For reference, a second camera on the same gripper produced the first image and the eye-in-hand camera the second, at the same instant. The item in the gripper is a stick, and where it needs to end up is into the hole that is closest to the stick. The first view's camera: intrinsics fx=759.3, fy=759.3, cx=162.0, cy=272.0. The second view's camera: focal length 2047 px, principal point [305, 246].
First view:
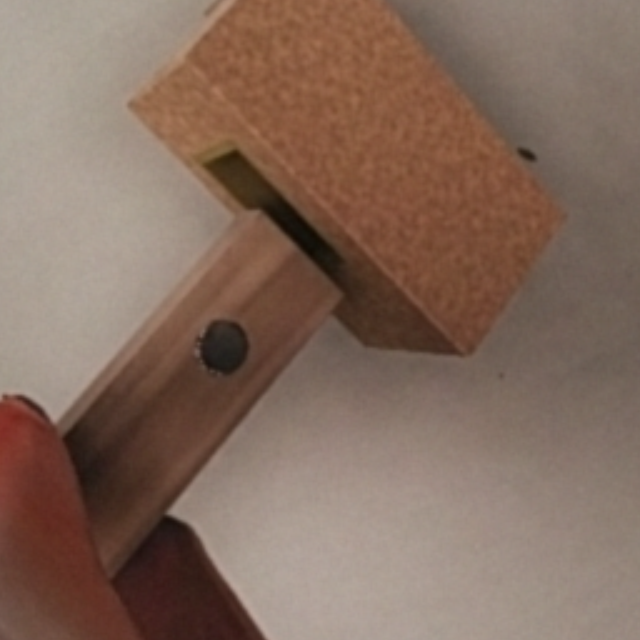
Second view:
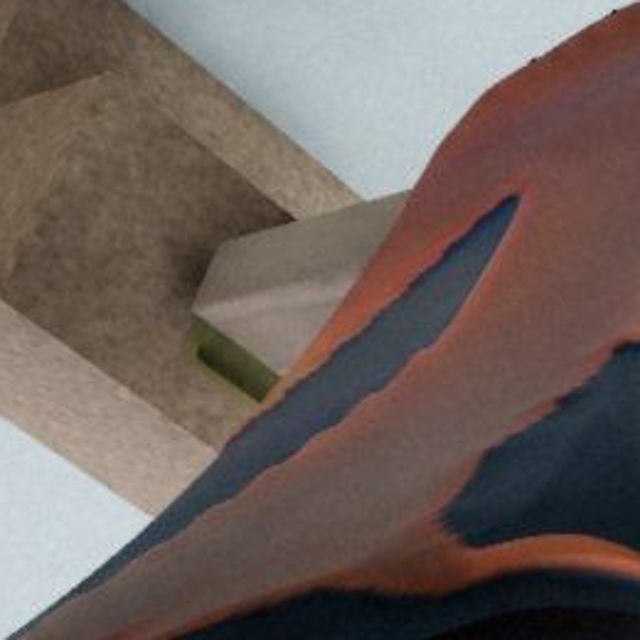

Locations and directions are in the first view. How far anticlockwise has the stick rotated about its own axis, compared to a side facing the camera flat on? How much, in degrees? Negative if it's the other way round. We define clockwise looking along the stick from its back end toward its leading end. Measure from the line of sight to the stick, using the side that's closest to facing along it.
-20
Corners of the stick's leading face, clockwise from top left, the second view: [218, 241], [355, 347], [328, 414], [188, 309]
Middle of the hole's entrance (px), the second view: [309, 365]
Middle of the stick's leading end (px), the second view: [274, 328]
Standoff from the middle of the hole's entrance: 2 mm
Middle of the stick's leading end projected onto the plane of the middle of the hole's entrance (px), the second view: [262, 330]
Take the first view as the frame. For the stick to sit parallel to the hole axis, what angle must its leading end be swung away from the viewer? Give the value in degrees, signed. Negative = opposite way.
5
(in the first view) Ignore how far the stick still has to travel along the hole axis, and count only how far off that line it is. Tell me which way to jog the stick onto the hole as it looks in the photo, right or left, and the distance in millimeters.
Left, 6 millimeters
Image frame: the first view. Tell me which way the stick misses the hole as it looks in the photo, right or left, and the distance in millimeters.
Right, 6 millimeters
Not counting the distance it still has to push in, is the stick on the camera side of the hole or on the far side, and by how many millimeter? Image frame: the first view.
On the far side, 2 mm.
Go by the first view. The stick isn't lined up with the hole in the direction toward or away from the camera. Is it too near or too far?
Too far
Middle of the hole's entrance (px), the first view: [272, 212]
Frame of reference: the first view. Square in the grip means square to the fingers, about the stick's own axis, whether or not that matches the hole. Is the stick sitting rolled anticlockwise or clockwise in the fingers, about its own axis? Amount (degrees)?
6 degrees anticlockwise
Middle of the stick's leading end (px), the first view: [293, 251]
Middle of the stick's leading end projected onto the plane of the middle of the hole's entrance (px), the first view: [301, 241]
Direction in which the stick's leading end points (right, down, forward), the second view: [-0.63, 0.17, 0.76]
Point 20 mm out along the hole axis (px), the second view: [451, 353]
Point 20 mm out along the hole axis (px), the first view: [184, 319]
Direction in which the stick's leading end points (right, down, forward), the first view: [0.65, -0.74, 0.17]
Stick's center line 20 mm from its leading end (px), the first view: [203, 358]
